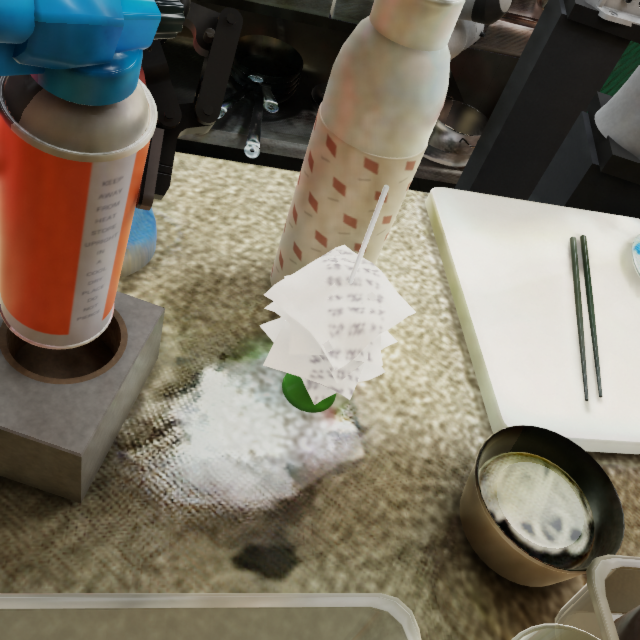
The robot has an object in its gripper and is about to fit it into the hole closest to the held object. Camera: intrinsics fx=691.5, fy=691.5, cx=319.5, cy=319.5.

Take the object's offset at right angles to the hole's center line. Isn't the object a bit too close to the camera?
No
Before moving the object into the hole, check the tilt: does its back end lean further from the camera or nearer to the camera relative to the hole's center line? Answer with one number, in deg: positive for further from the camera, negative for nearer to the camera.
-9
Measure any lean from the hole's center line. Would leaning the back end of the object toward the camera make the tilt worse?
Yes
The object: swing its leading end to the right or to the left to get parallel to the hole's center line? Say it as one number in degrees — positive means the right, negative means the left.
4
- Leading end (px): (57, 303)
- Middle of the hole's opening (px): (65, 334)
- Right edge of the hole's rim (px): (120, 333)
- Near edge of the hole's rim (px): (66, 378)
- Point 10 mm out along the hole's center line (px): (64, 324)
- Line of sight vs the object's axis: 33°
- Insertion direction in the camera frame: [-0.25, 0.65, 0.72]
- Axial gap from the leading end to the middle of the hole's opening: 16.2 mm
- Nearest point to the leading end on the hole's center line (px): (64, 317)
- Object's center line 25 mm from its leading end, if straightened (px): (57, 274)
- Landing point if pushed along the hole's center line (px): (58, 320)
